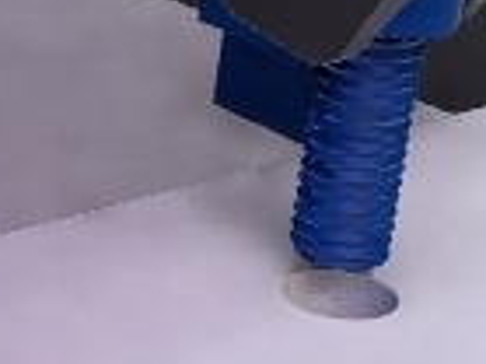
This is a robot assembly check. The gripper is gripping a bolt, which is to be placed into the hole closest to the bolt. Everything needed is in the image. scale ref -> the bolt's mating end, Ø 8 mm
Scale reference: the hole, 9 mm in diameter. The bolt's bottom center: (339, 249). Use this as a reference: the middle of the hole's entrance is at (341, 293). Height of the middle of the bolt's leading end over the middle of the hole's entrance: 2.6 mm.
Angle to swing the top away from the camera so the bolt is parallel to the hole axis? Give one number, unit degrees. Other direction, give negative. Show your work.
Bottom at (339, 249)
10 mm back along its center line: (357, 136)
If it were straight, that would be at (358, 136)
The difference has a component of 0.4 px nearer to the camera
At about 4.26 px/mm, that's 0.4 / 4.26 = 0.1 mm
Its top leans asin(0.1 / 10) = 1° that way, so its bottom points further from the camera
Final answer: 1
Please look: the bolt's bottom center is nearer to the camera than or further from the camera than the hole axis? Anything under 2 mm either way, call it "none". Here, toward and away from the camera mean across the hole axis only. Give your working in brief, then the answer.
Bottom at (339, 249), hole at (341, 293)
Gap along the axis ≈ 2.6 mm
Pushed straight in, it lands at (334, 277)
Its miss has a component of 14.3 px further from the camera
Scale that way ≈ 5.15 px/mm
Offset = 14.3 / 5.15 = 2.8 mm
Final answer: further
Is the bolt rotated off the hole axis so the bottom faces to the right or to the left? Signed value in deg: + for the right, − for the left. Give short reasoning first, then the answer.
Bottom at (339, 249)
10 mm back along its center line: (357, 136)
If it were straight, that would be at (358, 136)
The difference has a component of 0.8 px to the left
At about 12.91 px/mm, that's 0.8 / 12.91 = 0.1 mm
Its top leans asin(0.1 / 10) = 1° that way, so its bottom points to the right
Final answer: 1
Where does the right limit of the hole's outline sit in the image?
(397, 300)
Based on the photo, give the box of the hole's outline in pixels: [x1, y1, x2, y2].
[283, 269, 397, 318]
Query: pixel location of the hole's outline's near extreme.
(337, 317)
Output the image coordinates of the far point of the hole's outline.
(344, 270)
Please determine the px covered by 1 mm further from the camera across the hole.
5.2
